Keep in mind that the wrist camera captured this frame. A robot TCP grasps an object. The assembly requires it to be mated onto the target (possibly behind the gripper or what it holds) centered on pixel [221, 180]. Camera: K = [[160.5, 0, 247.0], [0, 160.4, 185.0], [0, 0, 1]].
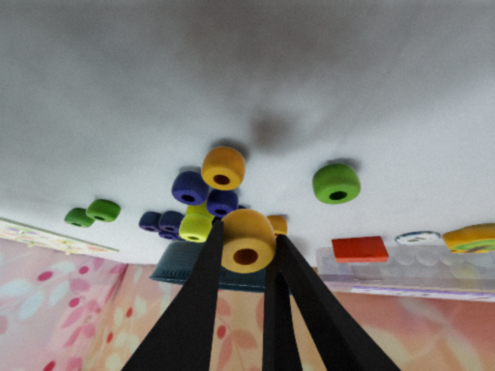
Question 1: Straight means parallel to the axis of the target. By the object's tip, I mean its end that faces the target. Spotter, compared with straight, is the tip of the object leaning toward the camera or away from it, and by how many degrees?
Away from the camera, 25.7°

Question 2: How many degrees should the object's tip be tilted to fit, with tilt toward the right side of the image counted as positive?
3.2°

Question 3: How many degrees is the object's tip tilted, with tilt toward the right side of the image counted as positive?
-3.2°

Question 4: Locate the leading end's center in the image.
(244, 226)

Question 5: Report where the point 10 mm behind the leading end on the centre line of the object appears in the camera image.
(245, 241)

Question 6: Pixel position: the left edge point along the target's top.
(201, 176)

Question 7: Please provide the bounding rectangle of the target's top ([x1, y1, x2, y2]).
[201, 166, 241, 191]

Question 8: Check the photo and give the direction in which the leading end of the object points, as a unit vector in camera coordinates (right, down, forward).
[-0.05, -0.49, 0.87]

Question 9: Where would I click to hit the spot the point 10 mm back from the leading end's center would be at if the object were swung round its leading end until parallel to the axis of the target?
(242, 245)

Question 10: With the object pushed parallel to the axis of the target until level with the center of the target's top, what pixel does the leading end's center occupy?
(248, 183)
